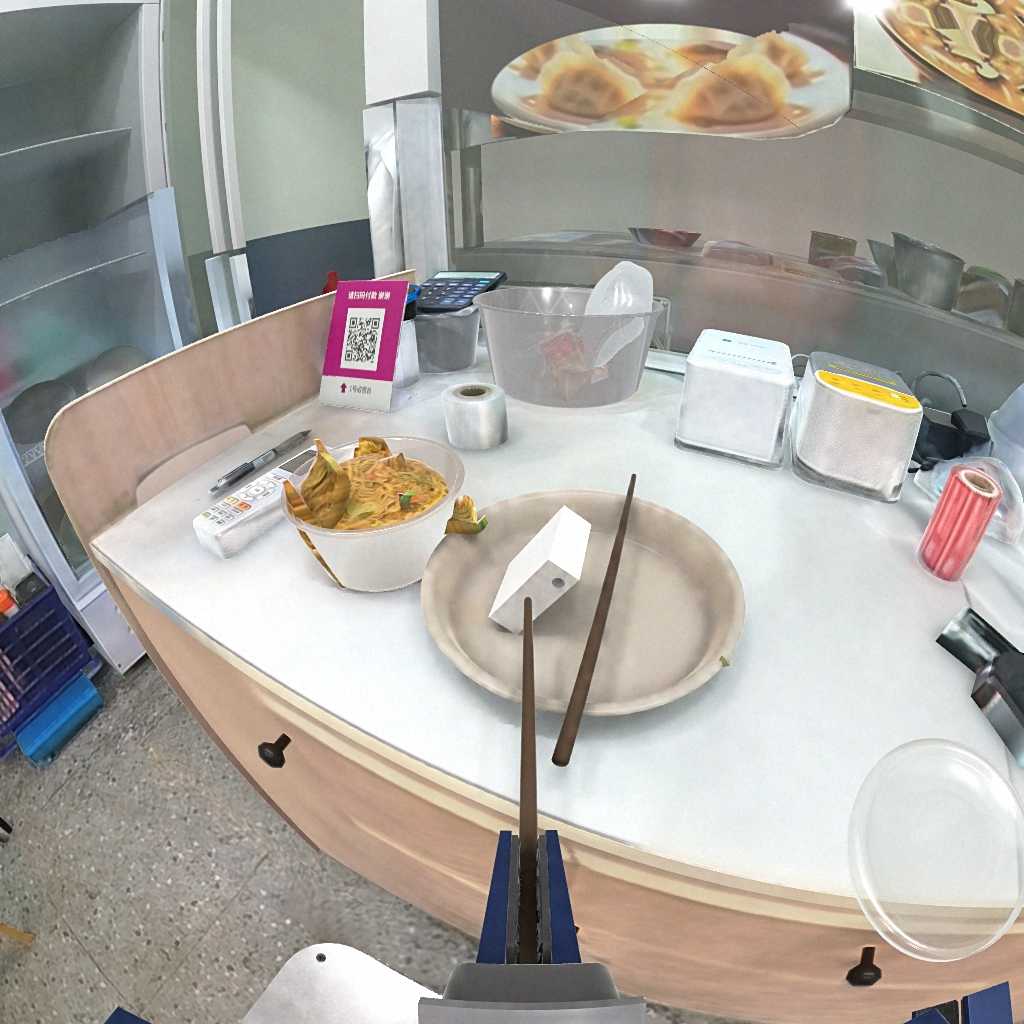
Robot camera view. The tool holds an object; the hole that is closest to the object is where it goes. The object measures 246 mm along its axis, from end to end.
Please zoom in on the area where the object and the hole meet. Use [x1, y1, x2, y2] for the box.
[480, 530, 590, 640]
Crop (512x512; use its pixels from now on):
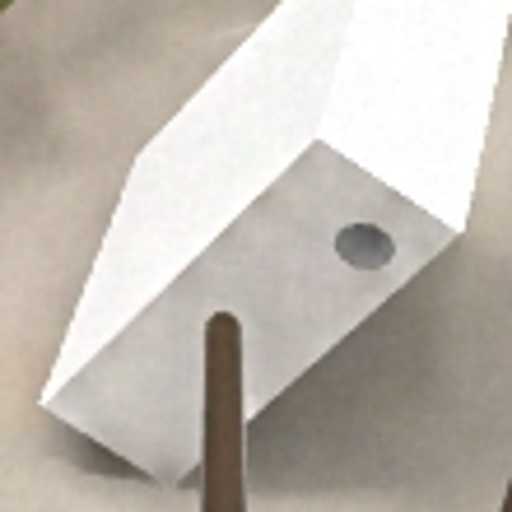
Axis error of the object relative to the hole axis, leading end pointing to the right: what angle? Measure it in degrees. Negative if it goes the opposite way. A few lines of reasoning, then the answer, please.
Leading end at (223, 318)
20 mm back along its center line: (223, 450)
If it were straight, that would be at (180, 448)
The difference has a component of 42.3 px to the right
At about 9.63 px/mm, that's 42.3 / 9.63 = 4.4 mm
Its back end leans asin(4.4 / 20) = 13° that way, so its leading end points to the left
=> -13
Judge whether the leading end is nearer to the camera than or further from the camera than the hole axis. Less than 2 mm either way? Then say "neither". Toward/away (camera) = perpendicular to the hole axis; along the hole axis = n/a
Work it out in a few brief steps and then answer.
Leading end at (223, 318), hole at (364, 246)
Gap along the axis ≈ 12.6 mm
Pushed straight in, it lands at (247, 242)
Its miss has a component of 28.9 px further from the camera
Scale that way ≈ 6.41 px/mm
Offset = 28.9 / 6.41 = 4.5 mm
=> Further
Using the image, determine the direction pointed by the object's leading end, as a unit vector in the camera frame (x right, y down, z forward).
[0.02, -0.56, 0.83]
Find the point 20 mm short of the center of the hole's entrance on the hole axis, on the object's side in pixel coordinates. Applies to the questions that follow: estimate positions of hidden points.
(331, 370)
